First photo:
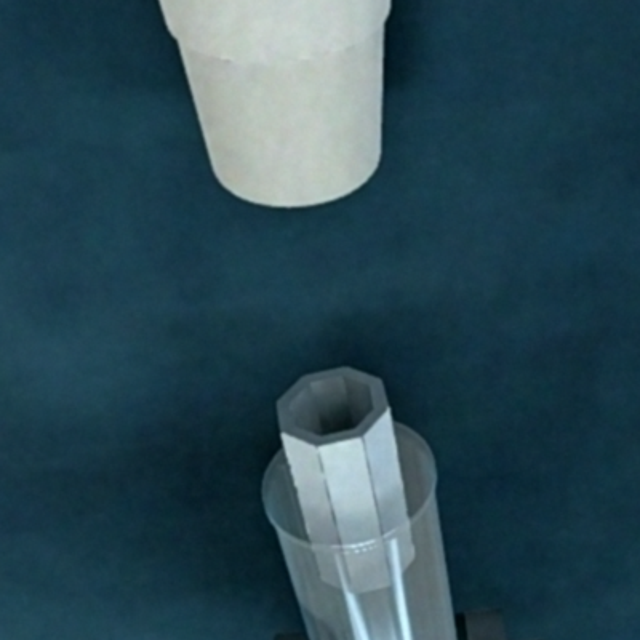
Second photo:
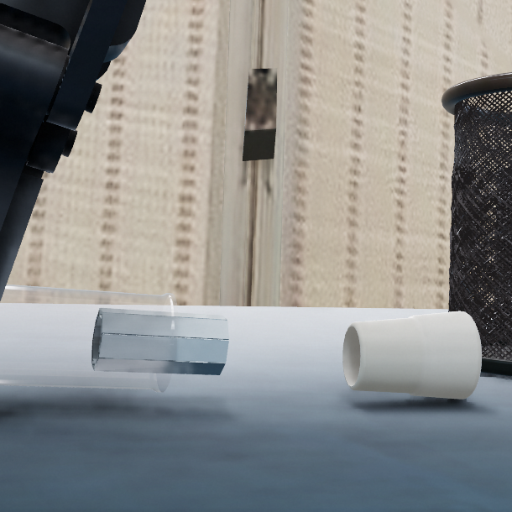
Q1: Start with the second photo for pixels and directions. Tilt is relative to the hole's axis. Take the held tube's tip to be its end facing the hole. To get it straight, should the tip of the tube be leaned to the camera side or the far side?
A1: Lean it 5° to the camera side.
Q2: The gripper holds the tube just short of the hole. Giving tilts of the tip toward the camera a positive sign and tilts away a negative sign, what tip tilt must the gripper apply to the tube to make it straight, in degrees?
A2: +5°
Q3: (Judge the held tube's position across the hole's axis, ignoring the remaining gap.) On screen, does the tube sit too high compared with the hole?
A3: Yes
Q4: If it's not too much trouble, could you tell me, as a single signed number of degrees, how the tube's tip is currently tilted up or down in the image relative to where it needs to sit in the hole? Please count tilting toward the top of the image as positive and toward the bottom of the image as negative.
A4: -3°
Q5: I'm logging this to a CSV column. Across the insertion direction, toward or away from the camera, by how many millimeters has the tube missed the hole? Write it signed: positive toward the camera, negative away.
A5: 0.9
